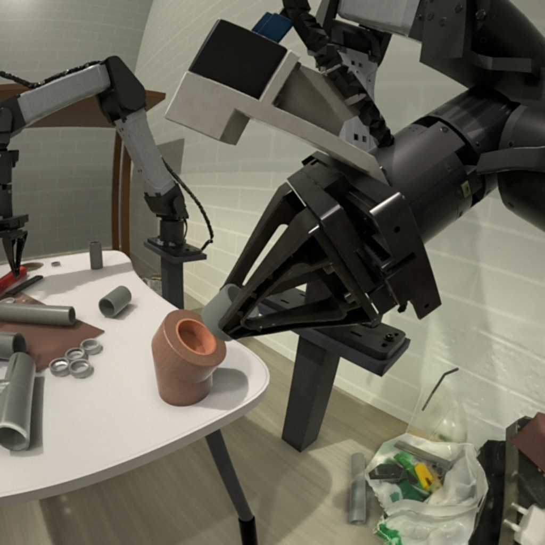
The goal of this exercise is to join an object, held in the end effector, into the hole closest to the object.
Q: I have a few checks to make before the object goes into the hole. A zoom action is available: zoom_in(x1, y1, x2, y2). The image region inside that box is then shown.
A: zoom_in(120, 260, 290, 430)
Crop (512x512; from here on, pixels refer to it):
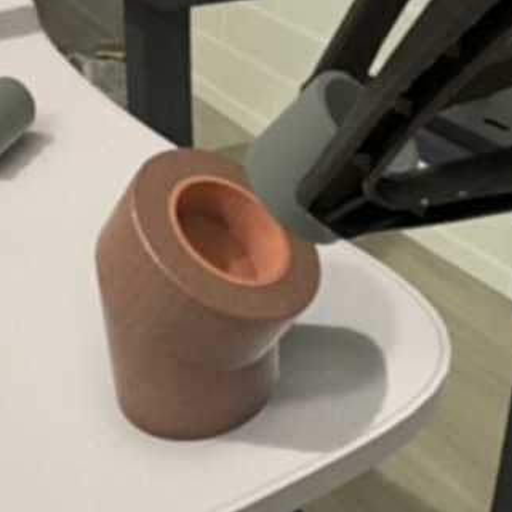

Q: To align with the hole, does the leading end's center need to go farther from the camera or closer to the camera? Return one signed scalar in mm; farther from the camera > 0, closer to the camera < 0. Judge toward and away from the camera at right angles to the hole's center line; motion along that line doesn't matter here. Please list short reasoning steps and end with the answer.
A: Leading end at (296, 190), hole at (230, 228)
Gap along the axis ≈ 32.3 mm
Pushed straight in, it lands at (221, 283)
Its miss has a component of 48.7 px closer to the camera
Scale that way ≈ 2.81 px/mm
Offset = 48.7 / 2.81 = 17.3 mm
Final answer: 17.3

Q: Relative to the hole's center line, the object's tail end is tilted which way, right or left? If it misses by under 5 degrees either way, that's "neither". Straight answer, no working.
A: Right

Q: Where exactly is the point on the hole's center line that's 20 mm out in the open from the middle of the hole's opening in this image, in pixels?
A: (273, 174)
